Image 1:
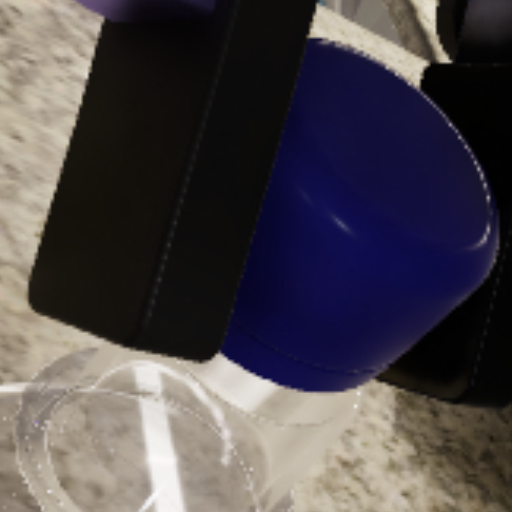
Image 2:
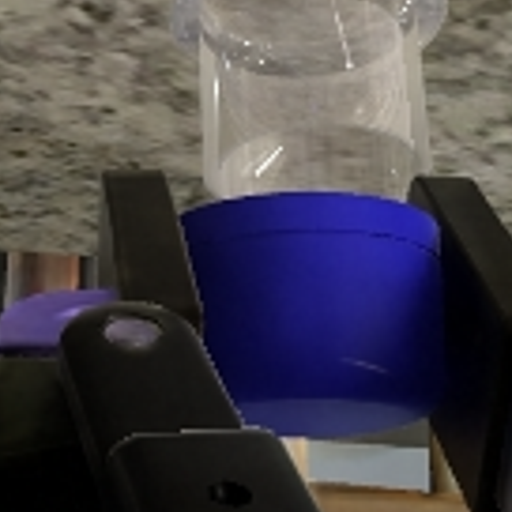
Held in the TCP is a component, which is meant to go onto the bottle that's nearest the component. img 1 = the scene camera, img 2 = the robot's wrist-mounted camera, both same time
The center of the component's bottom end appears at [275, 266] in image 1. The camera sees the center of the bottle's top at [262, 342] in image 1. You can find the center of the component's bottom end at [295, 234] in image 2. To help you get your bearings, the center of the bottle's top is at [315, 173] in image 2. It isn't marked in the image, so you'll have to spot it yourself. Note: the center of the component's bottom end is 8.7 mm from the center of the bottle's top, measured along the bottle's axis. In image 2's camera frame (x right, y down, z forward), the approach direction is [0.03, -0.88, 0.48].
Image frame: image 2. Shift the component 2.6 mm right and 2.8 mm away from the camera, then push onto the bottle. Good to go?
No. Swing the component's back end 7.9° towards the camera, pivoting on its leading end. Then make that move, and guide it straight on.
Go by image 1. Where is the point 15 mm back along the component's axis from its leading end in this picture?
[366, 179]
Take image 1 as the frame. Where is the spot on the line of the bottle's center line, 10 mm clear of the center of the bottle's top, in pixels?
[314, 280]
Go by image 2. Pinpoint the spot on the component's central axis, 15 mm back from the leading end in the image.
[301, 372]
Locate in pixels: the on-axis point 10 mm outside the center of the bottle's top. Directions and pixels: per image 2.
[321, 255]
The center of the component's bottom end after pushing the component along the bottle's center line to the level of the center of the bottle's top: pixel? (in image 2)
[291, 163]
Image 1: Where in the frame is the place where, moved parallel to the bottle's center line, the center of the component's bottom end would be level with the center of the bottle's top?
[231, 321]
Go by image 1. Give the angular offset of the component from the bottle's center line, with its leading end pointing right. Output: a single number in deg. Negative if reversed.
-5.8
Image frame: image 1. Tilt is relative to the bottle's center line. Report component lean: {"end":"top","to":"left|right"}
{"end":"top","to":"right"}
